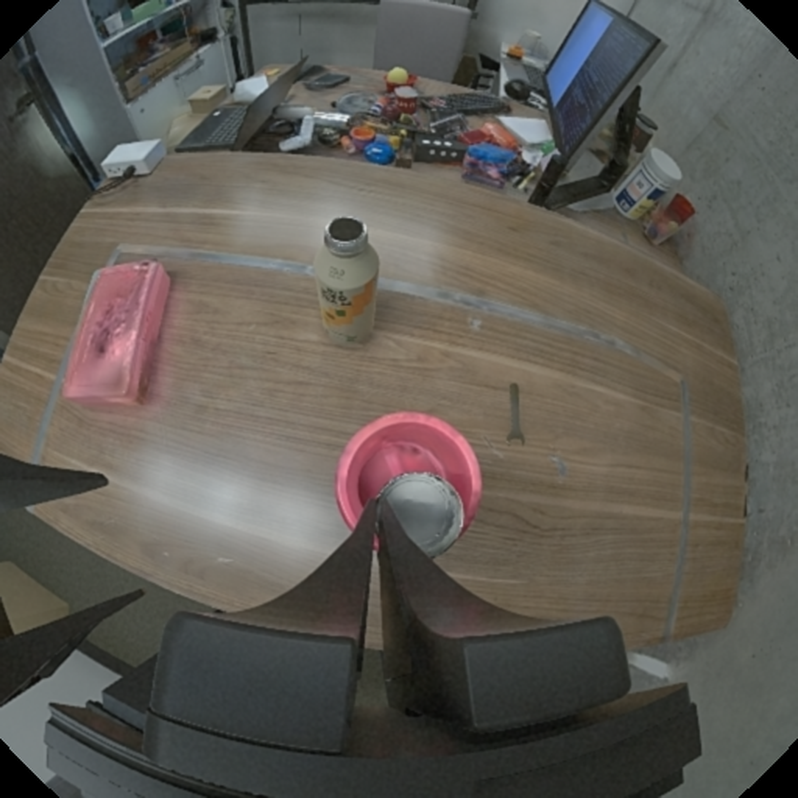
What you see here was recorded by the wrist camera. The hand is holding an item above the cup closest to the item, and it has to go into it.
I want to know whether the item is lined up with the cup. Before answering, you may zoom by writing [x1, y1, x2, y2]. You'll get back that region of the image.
[240, 340, 540, 640]
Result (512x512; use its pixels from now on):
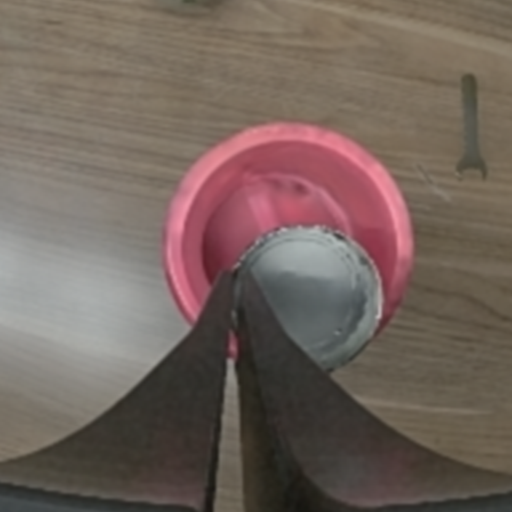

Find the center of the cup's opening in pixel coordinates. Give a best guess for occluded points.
(292, 246)

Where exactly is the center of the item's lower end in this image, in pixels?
(298, 293)

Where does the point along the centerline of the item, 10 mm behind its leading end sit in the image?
(303, 299)

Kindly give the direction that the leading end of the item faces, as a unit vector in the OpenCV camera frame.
[-0.09, 0.16, 0.98]

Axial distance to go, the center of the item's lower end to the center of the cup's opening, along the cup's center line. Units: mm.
Unclear when looking along the axis: probably 0 to 16 mm. A side view would help.

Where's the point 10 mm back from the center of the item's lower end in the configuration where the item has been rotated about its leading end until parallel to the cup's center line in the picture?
(304, 295)

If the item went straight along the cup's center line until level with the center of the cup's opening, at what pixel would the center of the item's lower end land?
(295, 292)

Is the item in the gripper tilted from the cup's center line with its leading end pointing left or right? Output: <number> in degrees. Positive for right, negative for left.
1

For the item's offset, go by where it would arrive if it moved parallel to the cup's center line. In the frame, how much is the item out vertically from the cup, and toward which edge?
12.9 mm, toward the bottom edge

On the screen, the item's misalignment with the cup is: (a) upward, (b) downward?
(b) downward

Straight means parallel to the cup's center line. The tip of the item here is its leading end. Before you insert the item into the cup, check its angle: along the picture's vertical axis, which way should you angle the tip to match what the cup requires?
Down
